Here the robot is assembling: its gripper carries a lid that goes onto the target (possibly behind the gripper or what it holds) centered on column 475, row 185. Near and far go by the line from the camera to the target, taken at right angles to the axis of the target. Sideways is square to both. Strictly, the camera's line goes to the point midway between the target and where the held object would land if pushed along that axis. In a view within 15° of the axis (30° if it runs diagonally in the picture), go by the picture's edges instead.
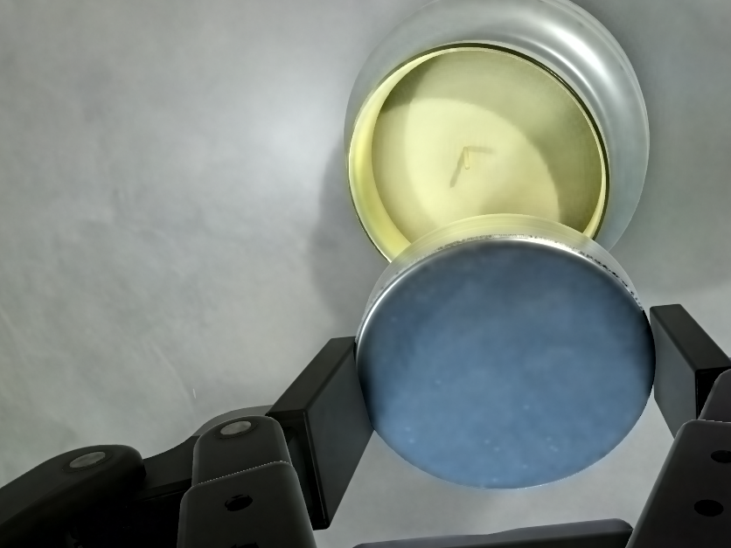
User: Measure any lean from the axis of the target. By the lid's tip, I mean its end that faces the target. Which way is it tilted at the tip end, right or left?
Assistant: left
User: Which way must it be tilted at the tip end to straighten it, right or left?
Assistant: right
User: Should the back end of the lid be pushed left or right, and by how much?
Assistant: Left, 9°
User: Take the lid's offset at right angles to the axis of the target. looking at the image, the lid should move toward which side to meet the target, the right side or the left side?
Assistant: the left side
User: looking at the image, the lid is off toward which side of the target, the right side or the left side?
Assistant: the right side
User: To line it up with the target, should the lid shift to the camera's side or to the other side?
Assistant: the camera's side
